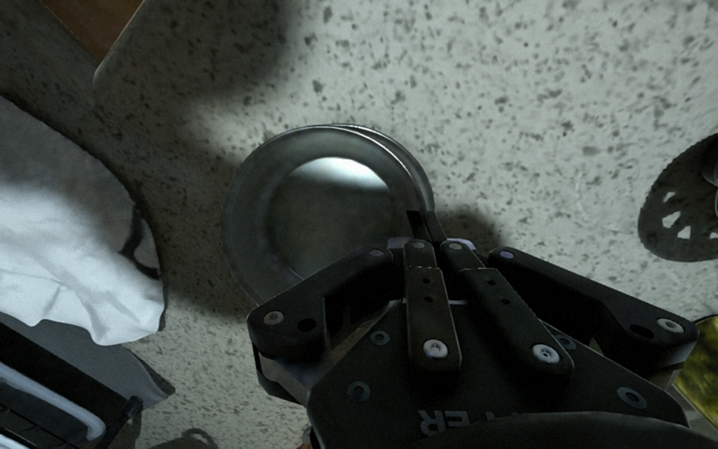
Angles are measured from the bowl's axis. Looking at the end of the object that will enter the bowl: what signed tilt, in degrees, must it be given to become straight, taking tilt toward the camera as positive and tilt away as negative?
21°

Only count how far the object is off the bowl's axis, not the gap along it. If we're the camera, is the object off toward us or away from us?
toward us

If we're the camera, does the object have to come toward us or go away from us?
away from us

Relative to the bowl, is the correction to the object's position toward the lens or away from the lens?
Away from the lens

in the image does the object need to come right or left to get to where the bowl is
right

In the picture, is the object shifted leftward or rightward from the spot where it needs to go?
It's shifted leftward.

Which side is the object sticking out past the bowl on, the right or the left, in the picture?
left
